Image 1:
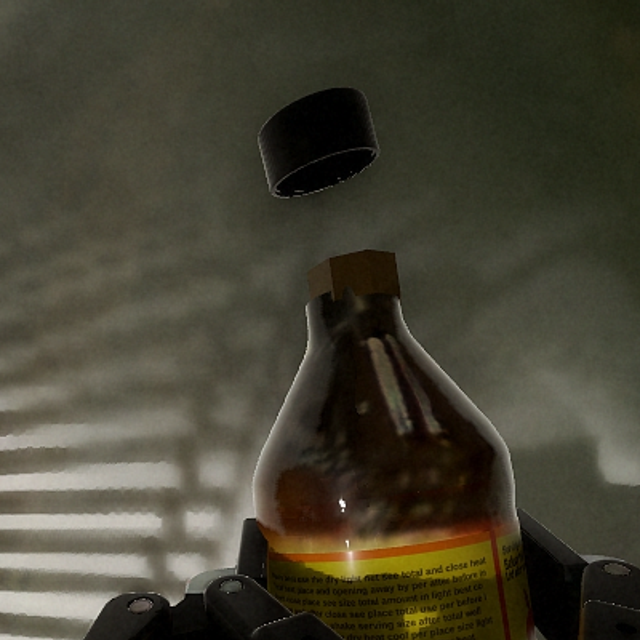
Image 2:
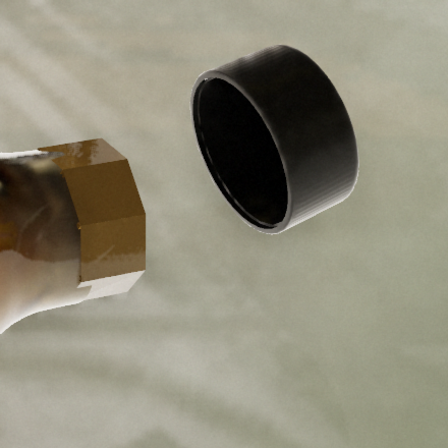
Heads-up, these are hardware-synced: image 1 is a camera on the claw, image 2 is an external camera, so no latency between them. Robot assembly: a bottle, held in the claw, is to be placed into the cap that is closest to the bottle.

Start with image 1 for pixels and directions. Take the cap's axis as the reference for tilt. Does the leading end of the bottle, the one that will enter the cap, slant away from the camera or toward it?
away

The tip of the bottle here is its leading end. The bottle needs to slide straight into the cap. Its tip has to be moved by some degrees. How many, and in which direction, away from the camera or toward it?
12.5 degrees, toward the camera.

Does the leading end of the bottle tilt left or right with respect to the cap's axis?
right

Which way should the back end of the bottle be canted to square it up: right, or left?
It should be canted right.
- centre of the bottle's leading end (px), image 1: (351, 267)
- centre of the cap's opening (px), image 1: (324, 173)
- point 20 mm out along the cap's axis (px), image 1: (343, 247)
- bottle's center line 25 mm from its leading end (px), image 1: (363, 355)
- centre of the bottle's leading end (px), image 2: (115, 215)
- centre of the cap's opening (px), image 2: (241, 154)
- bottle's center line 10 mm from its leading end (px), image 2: (59, 224)
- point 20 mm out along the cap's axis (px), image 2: (142, 198)
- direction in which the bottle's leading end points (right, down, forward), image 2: [0.83, -0.17, 0.53]
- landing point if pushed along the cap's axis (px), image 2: (243, 157)
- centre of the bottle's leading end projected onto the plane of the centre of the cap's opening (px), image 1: (326, 173)

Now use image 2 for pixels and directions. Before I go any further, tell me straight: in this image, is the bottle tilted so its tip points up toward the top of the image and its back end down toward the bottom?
No

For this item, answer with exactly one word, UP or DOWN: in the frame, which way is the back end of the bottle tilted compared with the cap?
UP
